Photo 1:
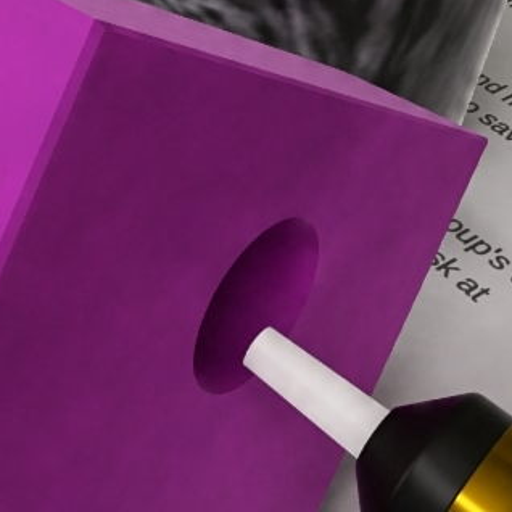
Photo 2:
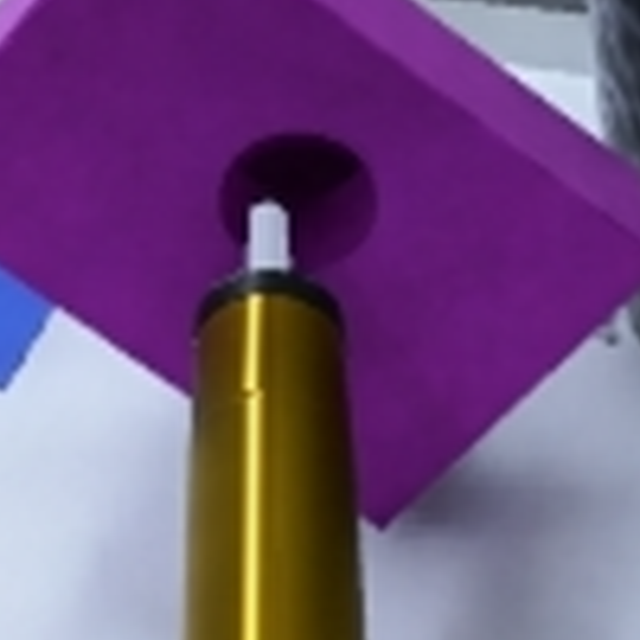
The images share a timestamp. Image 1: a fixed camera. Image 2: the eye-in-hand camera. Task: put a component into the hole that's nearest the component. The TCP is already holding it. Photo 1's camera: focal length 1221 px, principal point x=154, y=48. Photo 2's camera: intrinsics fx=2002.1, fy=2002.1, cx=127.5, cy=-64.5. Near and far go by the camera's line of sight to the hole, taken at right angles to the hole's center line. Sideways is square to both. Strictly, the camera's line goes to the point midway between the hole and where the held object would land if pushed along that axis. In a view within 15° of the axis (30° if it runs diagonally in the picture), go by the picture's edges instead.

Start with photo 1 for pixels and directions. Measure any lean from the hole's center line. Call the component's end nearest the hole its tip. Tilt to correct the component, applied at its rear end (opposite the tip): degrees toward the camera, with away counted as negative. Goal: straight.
9°
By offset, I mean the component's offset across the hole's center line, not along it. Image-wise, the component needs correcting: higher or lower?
Higher
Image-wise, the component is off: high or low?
Low
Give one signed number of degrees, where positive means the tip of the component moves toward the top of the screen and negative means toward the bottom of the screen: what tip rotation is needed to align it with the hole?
-4
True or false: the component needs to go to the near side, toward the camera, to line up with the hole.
False
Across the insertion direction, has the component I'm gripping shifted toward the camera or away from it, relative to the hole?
It has shifted toward the camera.
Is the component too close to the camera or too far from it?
Too close
